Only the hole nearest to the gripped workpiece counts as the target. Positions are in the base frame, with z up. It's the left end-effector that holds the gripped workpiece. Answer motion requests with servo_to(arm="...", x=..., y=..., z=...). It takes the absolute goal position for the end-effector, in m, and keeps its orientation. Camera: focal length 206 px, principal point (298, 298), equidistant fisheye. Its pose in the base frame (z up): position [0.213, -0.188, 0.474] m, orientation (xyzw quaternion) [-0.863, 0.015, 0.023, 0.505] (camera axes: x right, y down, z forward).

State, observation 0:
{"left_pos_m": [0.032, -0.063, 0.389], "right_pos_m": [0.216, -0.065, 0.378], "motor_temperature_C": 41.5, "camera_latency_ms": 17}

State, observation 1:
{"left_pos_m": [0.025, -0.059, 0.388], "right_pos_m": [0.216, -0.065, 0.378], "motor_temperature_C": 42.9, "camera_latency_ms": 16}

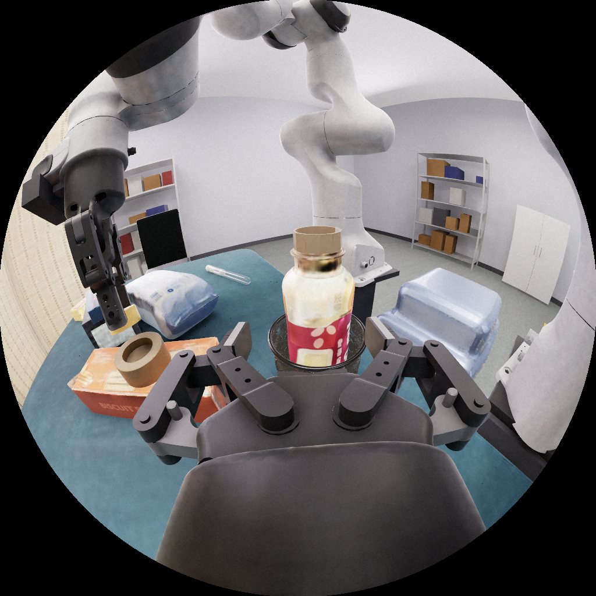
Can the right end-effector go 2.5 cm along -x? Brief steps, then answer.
Now at [0.216, -0.065, 0.378]
Move by [-0.025, 0.000, 0.000]
x: 0.216 - 0.025 = 0.191
y: -0.065 + 0.000 = -0.065
z: 0.378 + 0.000 = 0.378
Answer: servo_to(arm="right", x=0.191, y=-0.065, z=0.378)
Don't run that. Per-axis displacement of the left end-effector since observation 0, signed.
[-0.007, 0.004, -0.001]
